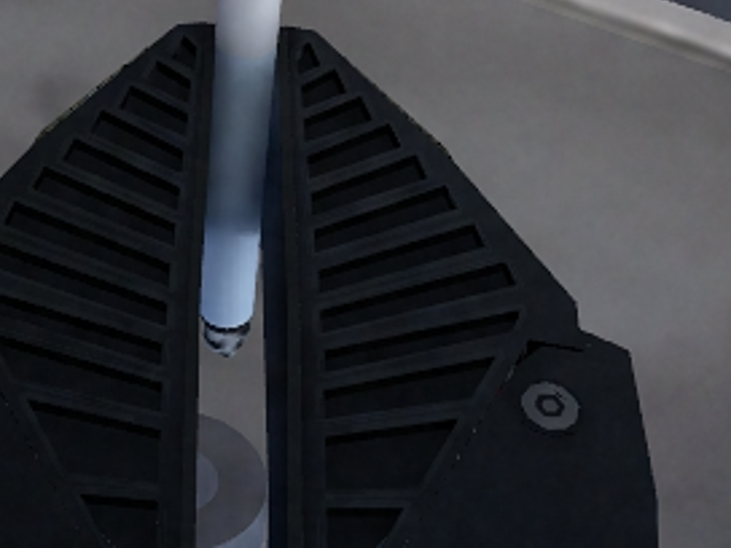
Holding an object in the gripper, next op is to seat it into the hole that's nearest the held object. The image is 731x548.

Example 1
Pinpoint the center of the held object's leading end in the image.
(223,346)
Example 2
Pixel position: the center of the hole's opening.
(179,477)
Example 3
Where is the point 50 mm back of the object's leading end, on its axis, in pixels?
(247,29)
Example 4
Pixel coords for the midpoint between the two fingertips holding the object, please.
(239,126)
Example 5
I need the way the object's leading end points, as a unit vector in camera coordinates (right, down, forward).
[-0.05, 0.83, 0.55]
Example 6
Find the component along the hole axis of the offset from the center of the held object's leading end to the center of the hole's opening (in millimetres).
23.0 mm
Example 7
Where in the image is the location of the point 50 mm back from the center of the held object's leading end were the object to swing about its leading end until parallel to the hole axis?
(257,1)
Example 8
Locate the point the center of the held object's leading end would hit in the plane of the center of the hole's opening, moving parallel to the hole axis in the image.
(209,479)
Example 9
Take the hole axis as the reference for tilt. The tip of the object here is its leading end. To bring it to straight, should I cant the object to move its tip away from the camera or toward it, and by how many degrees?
Tip toward the camera, 6°
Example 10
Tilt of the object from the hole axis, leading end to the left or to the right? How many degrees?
right, 1 deg
